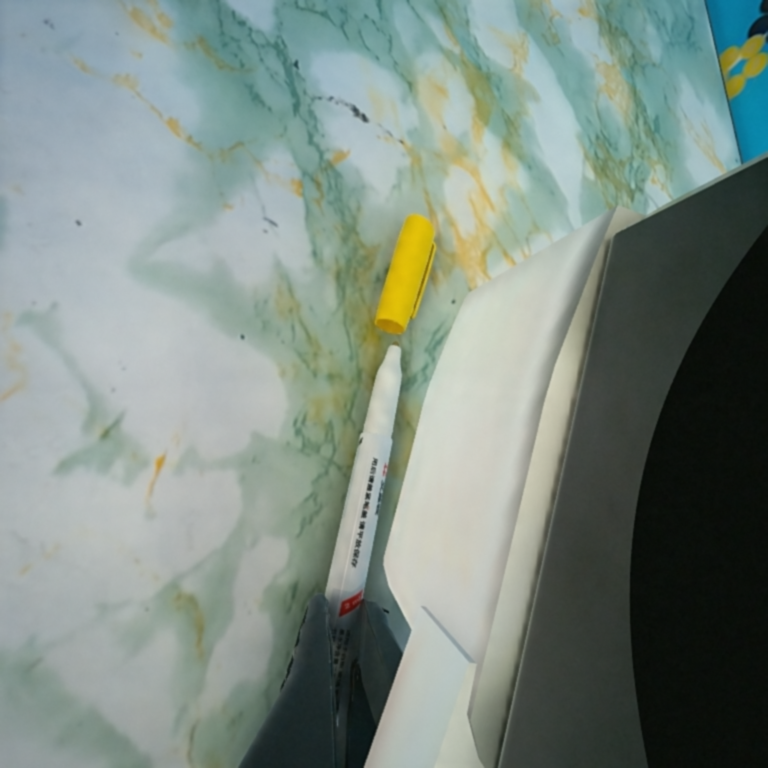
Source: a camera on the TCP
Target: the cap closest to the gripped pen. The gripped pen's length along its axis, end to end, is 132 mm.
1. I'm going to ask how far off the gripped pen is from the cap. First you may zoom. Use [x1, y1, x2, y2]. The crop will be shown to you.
[310, 280, 460, 430]
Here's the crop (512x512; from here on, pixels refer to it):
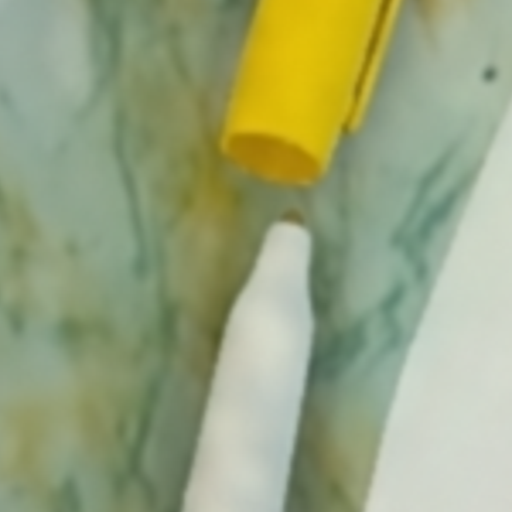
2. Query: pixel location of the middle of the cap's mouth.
[272, 159]
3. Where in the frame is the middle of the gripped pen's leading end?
[294, 209]
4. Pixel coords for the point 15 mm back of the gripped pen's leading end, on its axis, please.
[264, 353]
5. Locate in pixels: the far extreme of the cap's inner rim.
[267, 178]
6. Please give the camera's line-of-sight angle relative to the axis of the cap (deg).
65
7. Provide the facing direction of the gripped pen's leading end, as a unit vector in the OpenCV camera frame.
[0.19, -0.93, 0.32]
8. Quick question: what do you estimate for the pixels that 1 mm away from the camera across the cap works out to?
4.4
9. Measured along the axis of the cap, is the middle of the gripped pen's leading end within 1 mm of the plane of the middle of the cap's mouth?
no
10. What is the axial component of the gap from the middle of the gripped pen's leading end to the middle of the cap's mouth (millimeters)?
5
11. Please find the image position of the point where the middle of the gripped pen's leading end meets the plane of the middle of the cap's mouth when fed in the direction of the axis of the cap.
[306, 167]
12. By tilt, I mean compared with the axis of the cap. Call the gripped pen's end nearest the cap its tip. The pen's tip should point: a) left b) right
b
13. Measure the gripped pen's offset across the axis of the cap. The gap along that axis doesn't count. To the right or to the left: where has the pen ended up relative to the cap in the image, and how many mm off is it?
To the right, 3 mm
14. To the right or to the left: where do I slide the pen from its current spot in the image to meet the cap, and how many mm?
To the left, 3 mm
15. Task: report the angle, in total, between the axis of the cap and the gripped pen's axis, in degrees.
4
